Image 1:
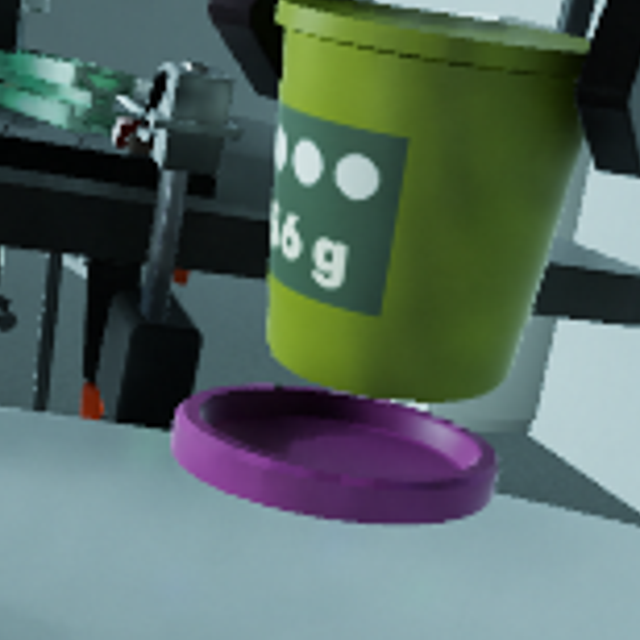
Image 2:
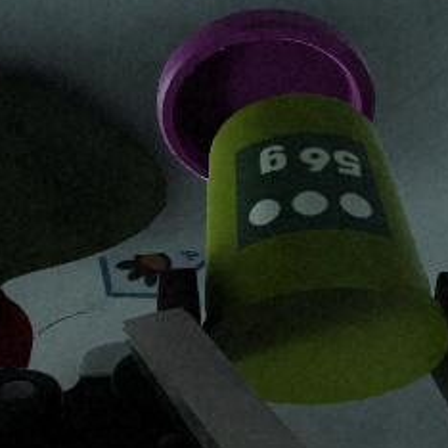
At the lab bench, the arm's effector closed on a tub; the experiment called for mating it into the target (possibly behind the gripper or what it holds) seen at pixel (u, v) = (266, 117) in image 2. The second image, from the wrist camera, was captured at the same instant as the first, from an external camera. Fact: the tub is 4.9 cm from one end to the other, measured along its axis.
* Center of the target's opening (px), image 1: [342, 427]
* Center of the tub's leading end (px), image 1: [389, 358]
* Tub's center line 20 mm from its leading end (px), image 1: [407, 228]
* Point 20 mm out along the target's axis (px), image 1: [364, 300]
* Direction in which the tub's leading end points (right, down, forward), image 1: [-0.15, 0.93, 0.34]
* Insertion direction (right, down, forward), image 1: [-0.18, 0.96, 0.21]
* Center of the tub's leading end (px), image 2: [293, 150]
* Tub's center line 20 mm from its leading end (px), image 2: [301, 224]
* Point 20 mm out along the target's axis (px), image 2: [271, 177]
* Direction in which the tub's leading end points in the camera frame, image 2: [-0.02, -0.81, 0.59]
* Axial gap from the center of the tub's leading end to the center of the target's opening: 12.3 mm
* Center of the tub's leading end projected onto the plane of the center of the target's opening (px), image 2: [289, 114]
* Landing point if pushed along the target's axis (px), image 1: [375, 435]
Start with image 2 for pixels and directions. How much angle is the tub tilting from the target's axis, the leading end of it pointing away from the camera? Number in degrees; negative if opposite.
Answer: -8
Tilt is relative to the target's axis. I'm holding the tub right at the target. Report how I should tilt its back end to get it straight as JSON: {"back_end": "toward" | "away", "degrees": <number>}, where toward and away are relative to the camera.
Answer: {"back_end": "toward", "degrees": 8}
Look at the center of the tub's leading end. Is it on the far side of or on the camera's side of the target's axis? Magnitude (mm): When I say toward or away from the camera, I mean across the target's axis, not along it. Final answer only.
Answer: 0.1 mm to the camera's side
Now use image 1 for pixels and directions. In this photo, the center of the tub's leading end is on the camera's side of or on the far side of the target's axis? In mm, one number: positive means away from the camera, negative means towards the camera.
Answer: -1.2
